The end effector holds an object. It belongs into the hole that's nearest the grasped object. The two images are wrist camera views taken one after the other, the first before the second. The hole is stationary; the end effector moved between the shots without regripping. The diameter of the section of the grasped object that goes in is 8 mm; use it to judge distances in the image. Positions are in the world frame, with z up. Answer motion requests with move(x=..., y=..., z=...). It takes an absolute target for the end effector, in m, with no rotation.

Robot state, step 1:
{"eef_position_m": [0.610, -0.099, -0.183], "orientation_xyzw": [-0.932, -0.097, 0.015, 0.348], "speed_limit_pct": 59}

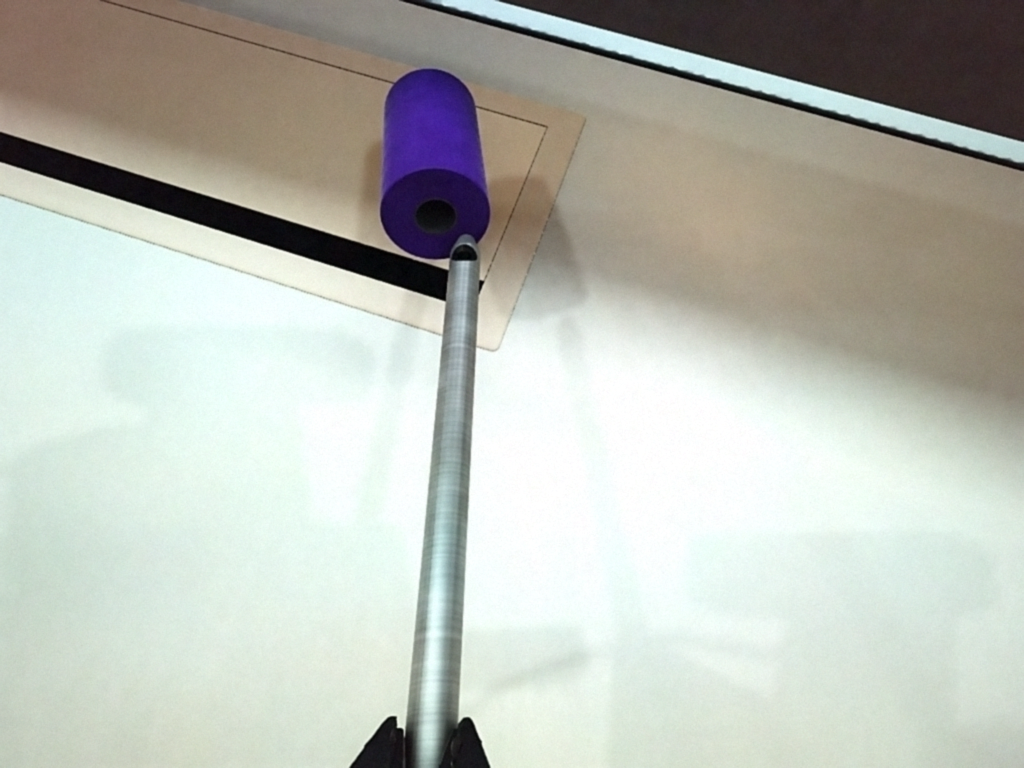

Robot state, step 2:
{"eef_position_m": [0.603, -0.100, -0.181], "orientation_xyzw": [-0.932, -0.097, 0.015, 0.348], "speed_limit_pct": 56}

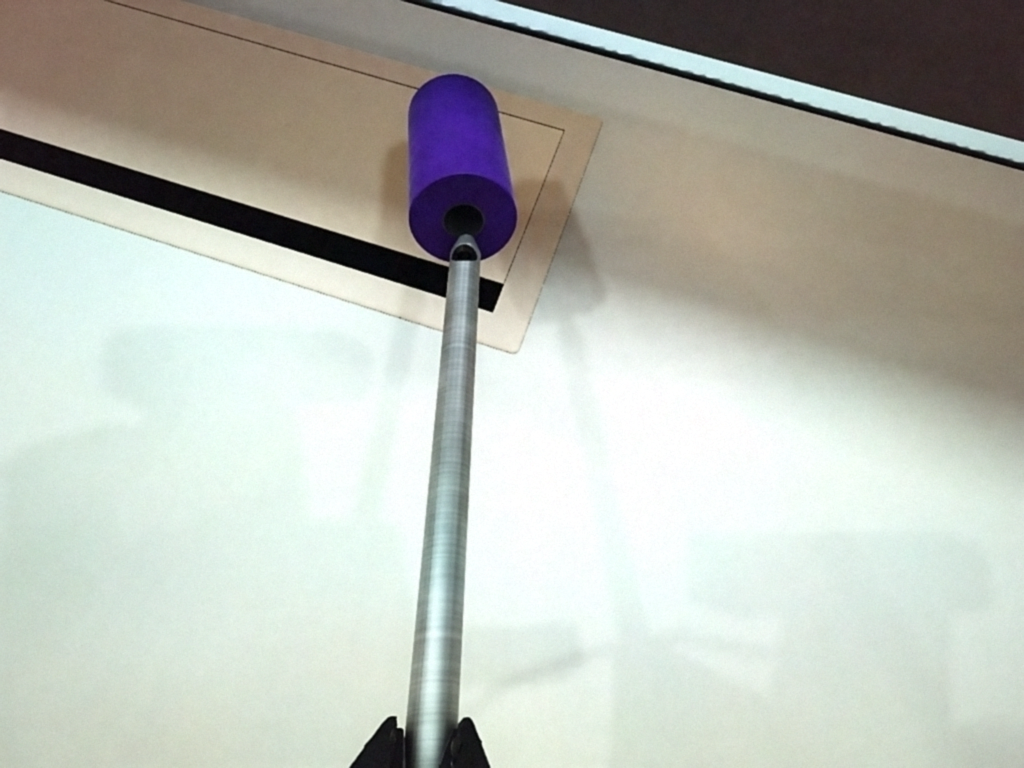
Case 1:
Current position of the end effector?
[0.603, -0.100, -0.181]
